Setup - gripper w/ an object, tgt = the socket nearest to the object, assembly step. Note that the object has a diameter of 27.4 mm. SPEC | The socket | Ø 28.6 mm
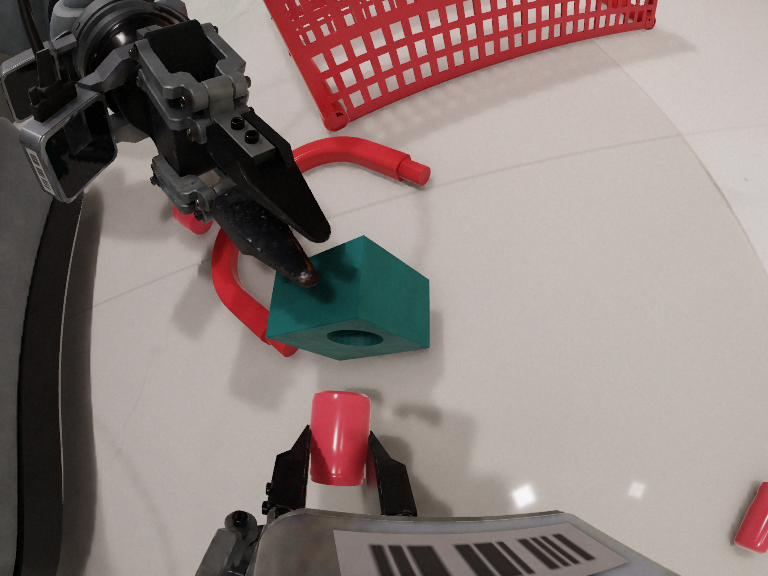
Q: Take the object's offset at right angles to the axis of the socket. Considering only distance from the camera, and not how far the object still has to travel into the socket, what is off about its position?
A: It is too close to the camera
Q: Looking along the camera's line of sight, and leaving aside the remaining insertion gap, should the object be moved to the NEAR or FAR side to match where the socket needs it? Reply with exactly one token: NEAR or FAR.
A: FAR
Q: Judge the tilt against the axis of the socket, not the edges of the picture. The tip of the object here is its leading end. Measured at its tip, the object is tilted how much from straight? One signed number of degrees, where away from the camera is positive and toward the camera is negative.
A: -3°
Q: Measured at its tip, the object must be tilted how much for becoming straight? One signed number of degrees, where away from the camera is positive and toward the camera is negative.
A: +3°
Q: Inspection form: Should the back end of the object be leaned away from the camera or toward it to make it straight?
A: The back end should be leaned 3° toward the camera.
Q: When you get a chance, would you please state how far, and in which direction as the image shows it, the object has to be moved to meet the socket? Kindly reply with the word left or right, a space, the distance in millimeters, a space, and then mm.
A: right 4.3 mm
